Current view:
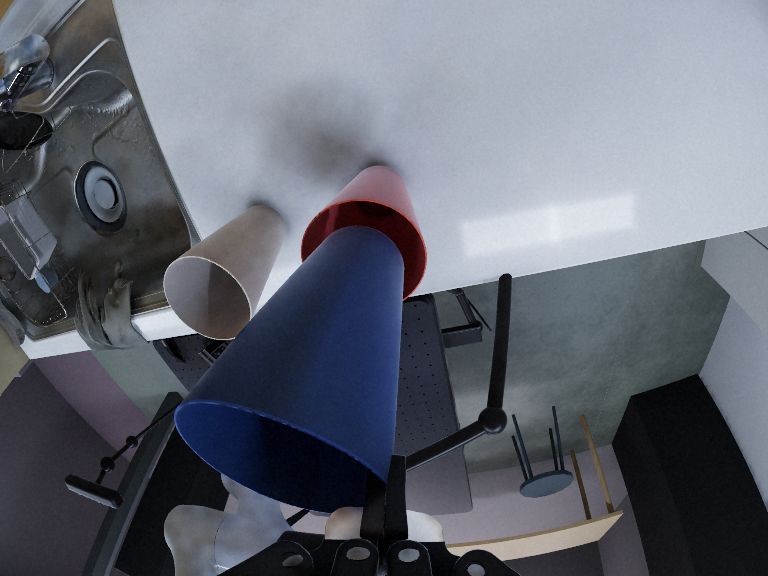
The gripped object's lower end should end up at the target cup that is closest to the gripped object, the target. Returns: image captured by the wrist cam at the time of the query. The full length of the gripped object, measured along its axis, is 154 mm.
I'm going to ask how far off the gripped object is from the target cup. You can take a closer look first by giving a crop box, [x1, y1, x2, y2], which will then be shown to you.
[110, 30, 580, 500]
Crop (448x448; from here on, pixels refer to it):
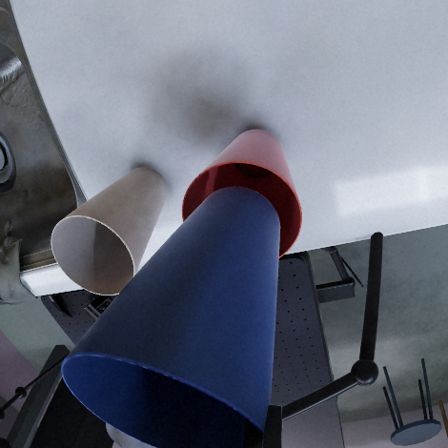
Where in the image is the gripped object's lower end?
[239, 222]
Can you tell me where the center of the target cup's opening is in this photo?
[240, 218]
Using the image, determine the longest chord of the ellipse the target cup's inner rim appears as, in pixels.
118 px
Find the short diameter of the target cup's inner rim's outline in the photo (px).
102 px
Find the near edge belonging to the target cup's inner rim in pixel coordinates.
[254, 164]
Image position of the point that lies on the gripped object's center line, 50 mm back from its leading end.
[221, 265]
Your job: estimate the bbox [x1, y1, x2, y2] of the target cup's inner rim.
[183, 162, 300, 265]
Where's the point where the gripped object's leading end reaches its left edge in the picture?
[201, 210]
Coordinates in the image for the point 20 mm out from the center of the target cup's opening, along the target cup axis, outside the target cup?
[237, 233]
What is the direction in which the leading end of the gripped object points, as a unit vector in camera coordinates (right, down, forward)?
[0.17, -0.58, 0.80]
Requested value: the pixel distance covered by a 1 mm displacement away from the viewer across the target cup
1.2
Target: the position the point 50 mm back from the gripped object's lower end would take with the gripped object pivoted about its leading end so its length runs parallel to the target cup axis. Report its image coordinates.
[229, 263]
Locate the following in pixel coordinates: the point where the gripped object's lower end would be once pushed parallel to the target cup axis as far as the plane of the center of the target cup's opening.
[240, 218]
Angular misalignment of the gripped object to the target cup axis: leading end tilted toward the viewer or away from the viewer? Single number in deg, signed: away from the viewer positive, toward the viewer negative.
-3
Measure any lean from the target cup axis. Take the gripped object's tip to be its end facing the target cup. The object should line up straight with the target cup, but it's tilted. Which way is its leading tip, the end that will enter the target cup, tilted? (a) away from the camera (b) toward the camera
b
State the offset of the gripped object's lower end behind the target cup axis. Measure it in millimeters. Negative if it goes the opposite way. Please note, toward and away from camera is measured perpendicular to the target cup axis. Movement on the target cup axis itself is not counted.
-0.4
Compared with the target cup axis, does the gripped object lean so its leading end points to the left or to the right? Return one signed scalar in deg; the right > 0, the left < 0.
5
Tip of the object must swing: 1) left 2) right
1
